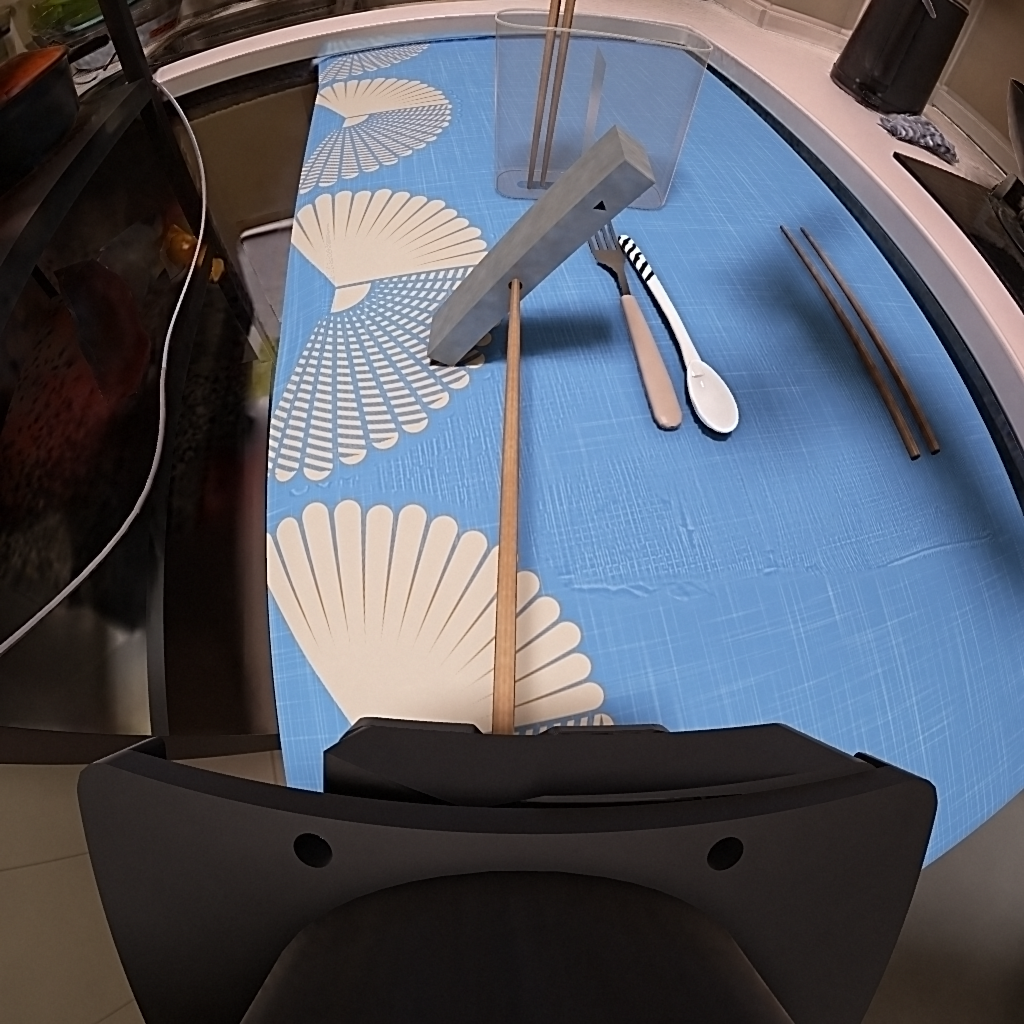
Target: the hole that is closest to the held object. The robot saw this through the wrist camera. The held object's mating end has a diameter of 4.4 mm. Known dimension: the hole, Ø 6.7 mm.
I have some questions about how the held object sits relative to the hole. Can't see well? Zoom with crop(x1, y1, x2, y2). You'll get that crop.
crop(460, 240, 560, 340)
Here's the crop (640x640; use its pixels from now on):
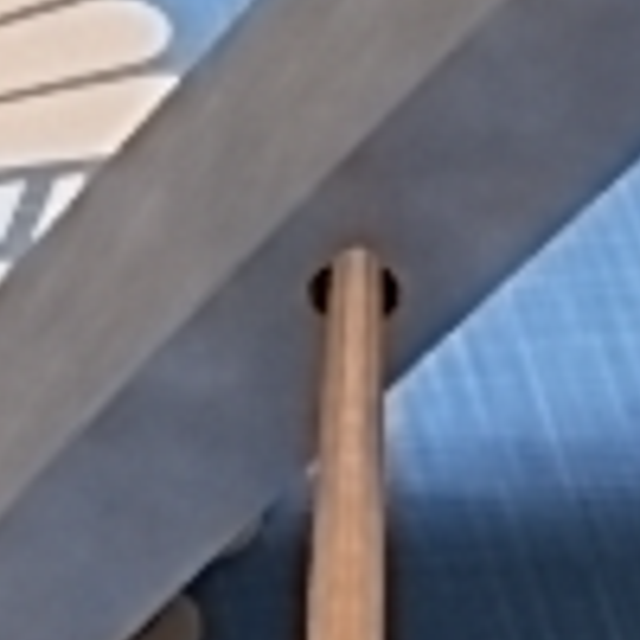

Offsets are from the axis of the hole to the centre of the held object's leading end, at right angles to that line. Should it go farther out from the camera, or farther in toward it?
Farther out from the camera, 3.7 mm.

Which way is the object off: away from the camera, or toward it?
toward

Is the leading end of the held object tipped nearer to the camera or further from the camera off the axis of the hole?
Further

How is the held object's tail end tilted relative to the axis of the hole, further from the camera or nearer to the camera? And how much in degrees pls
5° nearer

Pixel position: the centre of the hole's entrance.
(354, 293)

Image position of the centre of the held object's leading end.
(356, 259)

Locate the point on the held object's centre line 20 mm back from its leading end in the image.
(351, 435)

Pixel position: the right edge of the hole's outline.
(400, 294)

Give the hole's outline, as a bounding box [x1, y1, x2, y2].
[307, 260, 400, 325]

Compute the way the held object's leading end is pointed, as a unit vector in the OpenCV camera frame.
[0.02, -0.89, 0.45]

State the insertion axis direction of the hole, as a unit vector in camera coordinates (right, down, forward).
[0.02, -0.93, 0.37]

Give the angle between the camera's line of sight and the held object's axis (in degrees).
38

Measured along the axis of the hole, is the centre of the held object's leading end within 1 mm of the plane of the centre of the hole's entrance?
Yes
